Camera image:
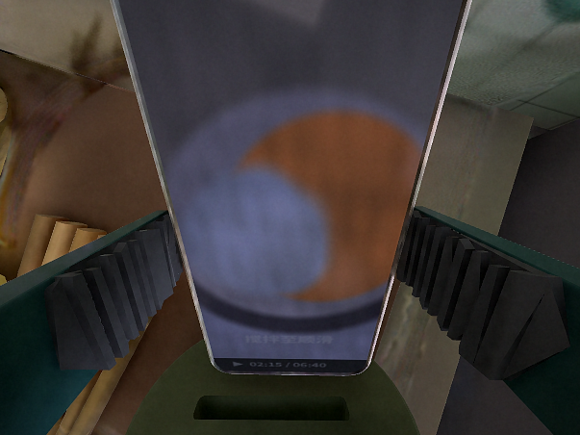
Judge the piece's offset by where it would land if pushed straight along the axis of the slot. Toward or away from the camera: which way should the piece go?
Toward the camera
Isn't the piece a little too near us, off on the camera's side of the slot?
No
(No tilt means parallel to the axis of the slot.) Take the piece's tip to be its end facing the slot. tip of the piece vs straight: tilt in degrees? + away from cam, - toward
+11°
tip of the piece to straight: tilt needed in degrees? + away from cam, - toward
-11°
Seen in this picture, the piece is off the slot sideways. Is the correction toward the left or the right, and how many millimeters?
Toward the left, 9.9 mm
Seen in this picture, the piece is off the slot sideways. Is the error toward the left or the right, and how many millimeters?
Toward the right, 9.9 mm
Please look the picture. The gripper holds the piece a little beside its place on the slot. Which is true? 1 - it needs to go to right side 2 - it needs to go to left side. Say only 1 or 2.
2
